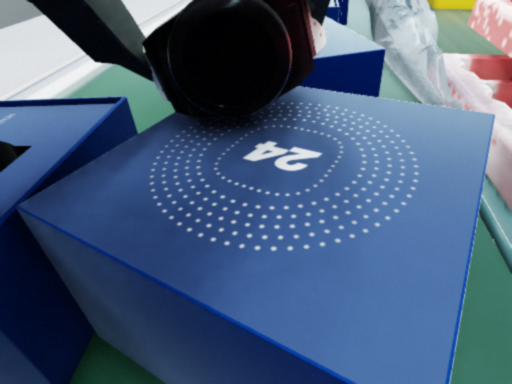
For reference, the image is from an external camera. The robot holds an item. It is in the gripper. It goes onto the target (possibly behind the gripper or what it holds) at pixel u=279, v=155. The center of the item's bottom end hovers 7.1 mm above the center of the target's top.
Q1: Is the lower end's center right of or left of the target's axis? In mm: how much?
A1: left, 10.3 mm

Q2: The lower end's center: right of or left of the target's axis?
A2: left

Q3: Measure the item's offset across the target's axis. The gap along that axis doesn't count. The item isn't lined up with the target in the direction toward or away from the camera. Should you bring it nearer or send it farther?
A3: Nearer

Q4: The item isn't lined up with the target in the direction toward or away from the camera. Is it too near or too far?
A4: Too far

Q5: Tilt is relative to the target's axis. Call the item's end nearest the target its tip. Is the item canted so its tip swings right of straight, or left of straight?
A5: Right

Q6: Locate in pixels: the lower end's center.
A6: x=249, y=112

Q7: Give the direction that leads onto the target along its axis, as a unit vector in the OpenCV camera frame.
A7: [0.07, 0.79, 0.61]

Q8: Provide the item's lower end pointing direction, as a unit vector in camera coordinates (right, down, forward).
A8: [0.30, 0.75, 0.59]

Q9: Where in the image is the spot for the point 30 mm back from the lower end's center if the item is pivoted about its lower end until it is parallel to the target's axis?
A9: x=241, y=31

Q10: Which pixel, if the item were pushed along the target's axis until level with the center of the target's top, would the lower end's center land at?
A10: x=250, y=129

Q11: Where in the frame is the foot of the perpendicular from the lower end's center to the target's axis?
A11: x=278, y=137
